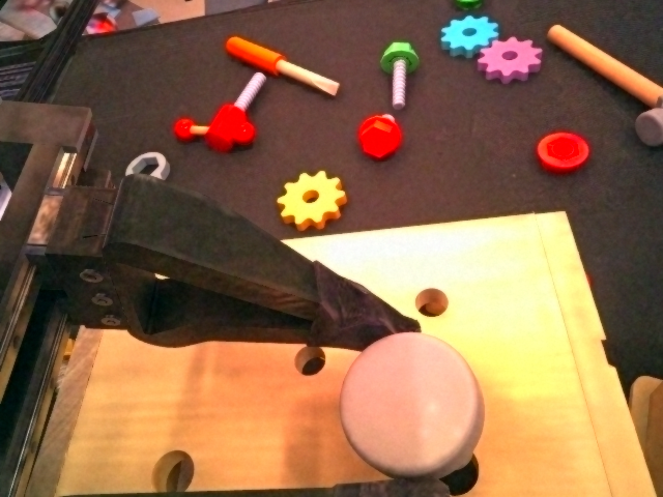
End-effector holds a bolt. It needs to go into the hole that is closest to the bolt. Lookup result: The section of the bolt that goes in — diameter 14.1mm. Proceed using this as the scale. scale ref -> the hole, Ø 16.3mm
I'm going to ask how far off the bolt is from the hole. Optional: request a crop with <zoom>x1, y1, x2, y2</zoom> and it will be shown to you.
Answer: <zoom>380, 357, 520, 497</zoom>
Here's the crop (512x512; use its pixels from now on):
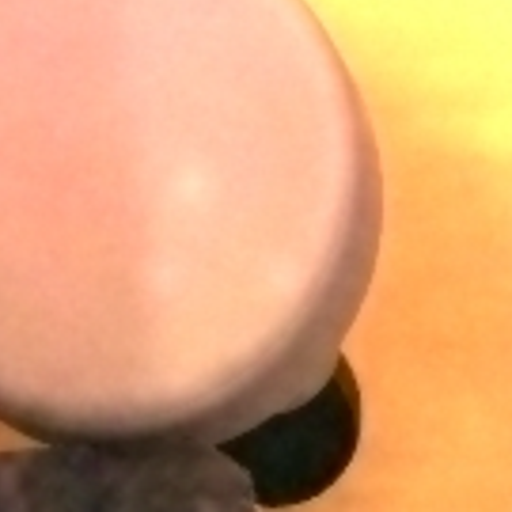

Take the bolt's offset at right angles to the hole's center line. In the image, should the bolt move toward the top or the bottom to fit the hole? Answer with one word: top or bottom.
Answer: bottom

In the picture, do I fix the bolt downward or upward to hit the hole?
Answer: Fix it downward in the picture.

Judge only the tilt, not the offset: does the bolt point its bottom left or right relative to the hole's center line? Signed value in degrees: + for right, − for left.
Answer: 11

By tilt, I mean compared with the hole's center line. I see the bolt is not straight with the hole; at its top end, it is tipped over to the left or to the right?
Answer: It is tipped to the left.

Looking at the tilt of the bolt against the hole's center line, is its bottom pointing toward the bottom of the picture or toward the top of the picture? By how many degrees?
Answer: up, 1°

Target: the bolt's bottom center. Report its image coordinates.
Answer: (261, 330)

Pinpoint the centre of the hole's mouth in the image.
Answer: (262, 402)

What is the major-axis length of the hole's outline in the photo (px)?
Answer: 209 px

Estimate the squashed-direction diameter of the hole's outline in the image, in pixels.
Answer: 188 px

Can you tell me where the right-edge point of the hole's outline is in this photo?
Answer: (361, 398)

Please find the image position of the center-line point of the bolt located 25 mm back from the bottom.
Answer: (195, 261)

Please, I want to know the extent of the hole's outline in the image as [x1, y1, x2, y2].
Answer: [166, 304, 360, 507]

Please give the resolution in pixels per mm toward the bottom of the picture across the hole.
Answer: 12.5

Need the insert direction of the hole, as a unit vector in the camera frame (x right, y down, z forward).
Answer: [0.20, 0.56, 0.80]

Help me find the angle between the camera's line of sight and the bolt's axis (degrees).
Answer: 15°

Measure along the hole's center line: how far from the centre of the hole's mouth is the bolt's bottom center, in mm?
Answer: Unclear when looking along the axis: roughly 0 to 6 mm. A side view would settle it.

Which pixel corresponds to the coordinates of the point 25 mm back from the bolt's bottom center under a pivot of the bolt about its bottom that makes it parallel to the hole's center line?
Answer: (259, 247)

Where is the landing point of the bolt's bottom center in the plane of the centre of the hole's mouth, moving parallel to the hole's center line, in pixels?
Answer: (261, 336)
